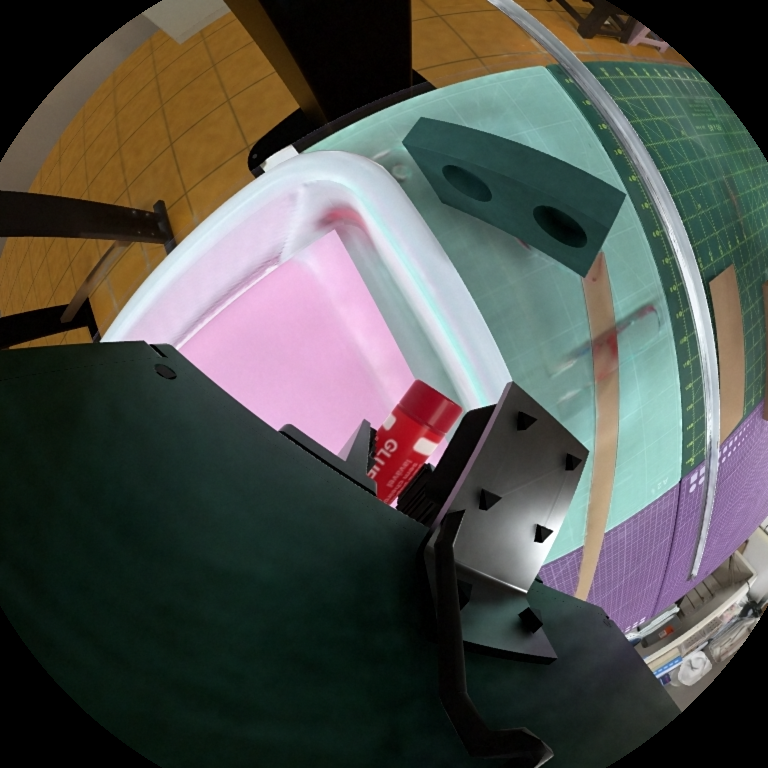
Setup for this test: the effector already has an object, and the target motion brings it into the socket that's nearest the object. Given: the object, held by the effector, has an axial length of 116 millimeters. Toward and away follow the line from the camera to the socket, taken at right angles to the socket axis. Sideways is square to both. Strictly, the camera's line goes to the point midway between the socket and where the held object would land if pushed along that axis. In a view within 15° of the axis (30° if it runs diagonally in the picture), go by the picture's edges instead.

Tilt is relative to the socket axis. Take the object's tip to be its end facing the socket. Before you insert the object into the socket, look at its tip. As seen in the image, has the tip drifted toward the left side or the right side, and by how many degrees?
The left side, 2 degrees
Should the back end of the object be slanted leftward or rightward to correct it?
It should be slanted leftward.
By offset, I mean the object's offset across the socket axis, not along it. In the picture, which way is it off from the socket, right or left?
left
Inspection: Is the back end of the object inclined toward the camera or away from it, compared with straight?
The back end is inclined 13° toward the camera.
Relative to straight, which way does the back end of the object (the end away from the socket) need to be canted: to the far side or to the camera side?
Far side
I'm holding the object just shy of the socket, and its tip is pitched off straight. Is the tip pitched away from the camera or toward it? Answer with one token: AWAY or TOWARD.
AWAY
